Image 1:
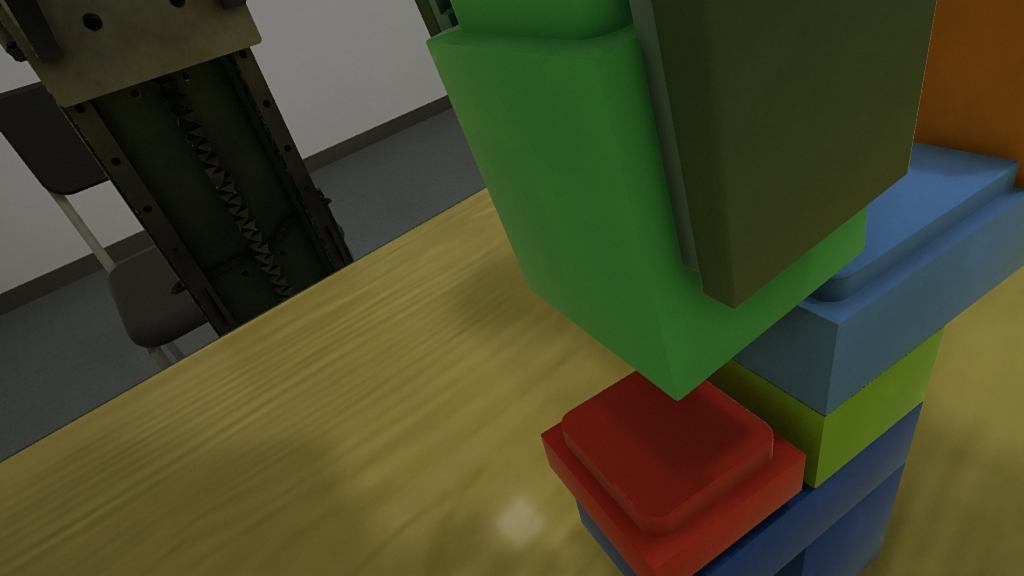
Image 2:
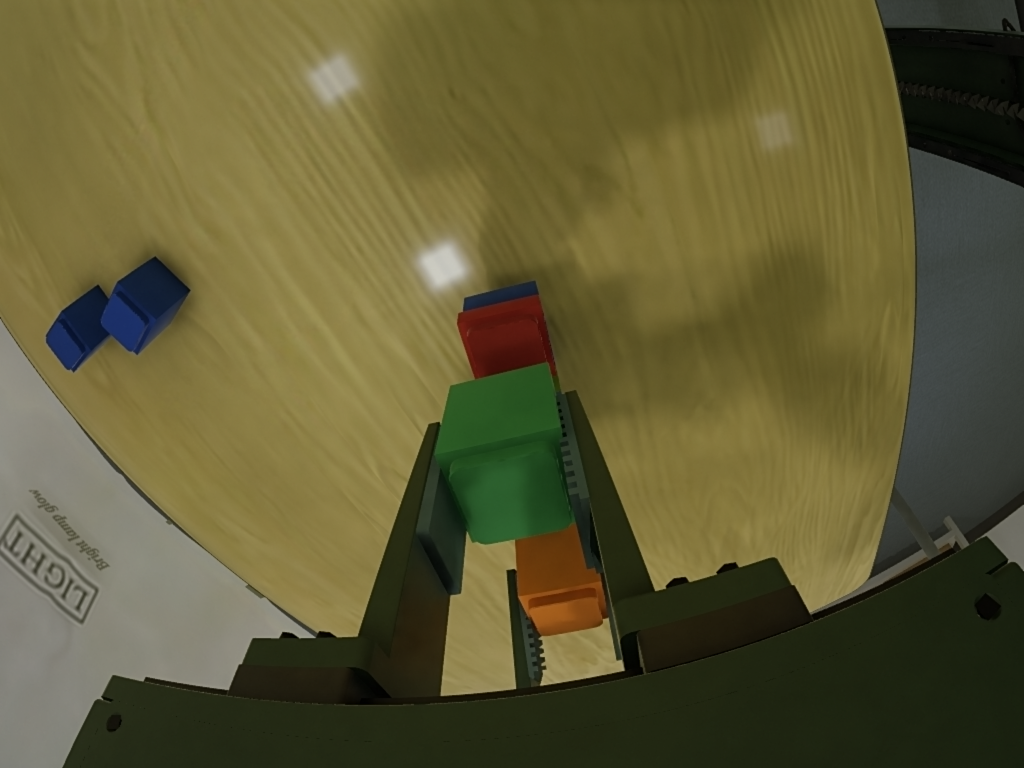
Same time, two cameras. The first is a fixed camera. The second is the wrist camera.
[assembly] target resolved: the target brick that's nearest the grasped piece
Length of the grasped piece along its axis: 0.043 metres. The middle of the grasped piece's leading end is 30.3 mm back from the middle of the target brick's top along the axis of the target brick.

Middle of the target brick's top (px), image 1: (660, 425)
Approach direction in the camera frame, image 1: [0.22, 0.80, 0.56]
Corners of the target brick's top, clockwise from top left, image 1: (552, 418), (666, 349), (785, 433), (652, 530)
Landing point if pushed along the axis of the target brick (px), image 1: (686, 416)
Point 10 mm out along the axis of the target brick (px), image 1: (656, 384)
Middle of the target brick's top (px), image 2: (508, 356)
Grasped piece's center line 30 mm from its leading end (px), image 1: (636, 62)
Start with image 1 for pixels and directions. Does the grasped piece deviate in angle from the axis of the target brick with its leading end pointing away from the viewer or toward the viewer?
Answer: Away
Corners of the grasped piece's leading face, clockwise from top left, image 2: (449, 385), (548, 361), (568, 444), (478, 464)
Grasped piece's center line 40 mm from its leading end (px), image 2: (512, 494)
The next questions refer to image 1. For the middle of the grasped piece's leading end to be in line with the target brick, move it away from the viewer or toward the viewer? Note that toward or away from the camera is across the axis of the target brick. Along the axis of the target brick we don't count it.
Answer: Toward
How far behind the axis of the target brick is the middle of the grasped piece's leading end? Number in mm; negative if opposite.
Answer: 1.9
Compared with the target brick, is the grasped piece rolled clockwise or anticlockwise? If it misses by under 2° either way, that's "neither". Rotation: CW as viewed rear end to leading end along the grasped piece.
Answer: neither
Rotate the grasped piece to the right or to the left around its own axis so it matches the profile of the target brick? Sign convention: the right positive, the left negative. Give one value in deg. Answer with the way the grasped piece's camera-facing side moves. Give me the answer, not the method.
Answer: -1
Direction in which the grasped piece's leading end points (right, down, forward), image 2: [-0.01, -0.44, 0.90]
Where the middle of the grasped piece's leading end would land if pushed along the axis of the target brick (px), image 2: (508, 367)
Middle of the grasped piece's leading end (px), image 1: (678, 271)
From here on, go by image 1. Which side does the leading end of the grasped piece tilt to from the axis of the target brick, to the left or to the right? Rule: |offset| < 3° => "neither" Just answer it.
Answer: Right
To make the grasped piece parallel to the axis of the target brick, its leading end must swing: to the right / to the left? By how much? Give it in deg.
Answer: Left, 6°
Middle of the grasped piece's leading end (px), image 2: (511, 416)
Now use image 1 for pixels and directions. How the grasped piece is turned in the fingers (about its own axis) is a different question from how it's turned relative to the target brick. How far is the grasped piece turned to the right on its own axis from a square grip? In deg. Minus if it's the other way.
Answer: 0
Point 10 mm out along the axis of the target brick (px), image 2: (509, 370)
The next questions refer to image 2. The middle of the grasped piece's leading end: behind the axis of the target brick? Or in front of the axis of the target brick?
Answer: Behind
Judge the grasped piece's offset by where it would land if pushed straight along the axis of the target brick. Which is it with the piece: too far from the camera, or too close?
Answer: Too far from the camera, 4.8 mm.
